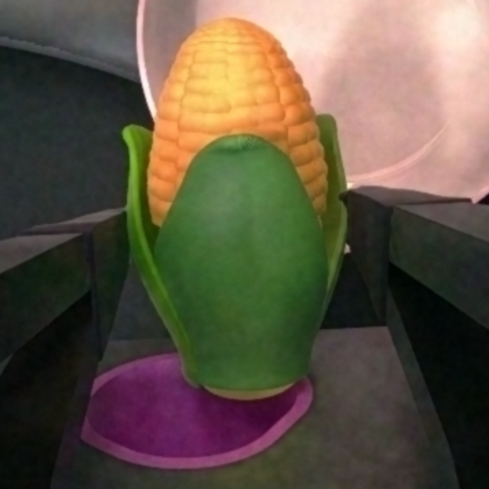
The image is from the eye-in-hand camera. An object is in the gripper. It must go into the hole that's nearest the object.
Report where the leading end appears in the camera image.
(249,376)

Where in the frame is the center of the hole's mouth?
(193,397)

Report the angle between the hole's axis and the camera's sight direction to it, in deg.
61

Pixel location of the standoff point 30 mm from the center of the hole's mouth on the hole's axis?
(182,269)

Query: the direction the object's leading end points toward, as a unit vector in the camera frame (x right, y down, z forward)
[0.05, 0.94, 0.33]

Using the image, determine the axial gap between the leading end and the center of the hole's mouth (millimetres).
0.9

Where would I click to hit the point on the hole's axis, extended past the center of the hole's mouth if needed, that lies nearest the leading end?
(193,394)

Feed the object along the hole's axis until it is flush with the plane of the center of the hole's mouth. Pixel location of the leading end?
(249,380)

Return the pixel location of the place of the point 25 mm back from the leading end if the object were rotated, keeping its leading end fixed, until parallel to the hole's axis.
(243,274)

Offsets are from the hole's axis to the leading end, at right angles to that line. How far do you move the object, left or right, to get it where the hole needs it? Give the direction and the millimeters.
12.8 mm left

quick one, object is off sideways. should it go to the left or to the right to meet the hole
to the left

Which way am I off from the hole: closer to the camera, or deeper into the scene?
Deeper into the scene.

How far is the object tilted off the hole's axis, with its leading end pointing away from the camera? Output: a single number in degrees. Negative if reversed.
0

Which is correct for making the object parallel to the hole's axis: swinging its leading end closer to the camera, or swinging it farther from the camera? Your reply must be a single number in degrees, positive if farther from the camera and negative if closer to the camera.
0
